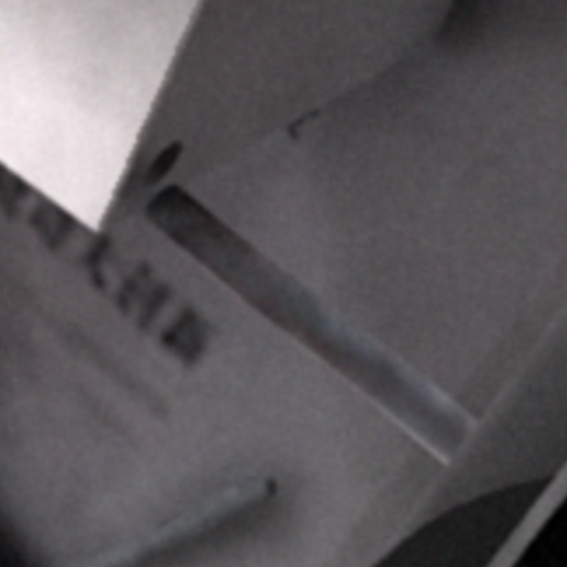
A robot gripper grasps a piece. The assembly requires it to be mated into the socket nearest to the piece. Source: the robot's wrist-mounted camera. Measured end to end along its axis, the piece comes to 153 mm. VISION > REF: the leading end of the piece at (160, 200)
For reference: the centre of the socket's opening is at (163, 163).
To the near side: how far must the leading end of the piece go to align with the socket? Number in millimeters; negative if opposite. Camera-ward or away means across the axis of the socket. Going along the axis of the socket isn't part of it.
2.5
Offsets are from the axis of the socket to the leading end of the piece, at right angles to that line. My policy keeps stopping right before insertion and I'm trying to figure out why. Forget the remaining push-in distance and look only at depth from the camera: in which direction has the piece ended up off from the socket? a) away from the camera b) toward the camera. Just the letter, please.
a
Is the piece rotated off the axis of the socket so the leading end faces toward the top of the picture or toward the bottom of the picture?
Up
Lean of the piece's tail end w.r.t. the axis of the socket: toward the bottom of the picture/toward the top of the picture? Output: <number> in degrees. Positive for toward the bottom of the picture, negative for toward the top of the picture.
1.9
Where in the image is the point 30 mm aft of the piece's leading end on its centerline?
(383, 375)
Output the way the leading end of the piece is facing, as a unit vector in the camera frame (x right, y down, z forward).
[-0.80, -0.59, 0.13]
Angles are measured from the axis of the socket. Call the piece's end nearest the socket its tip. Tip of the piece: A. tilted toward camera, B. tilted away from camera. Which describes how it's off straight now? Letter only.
B
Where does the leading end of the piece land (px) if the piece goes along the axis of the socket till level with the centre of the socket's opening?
(150, 193)
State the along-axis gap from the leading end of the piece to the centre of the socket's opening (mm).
1.3 mm
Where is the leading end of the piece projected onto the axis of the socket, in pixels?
(173, 171)
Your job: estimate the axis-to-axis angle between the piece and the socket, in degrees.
3.4°
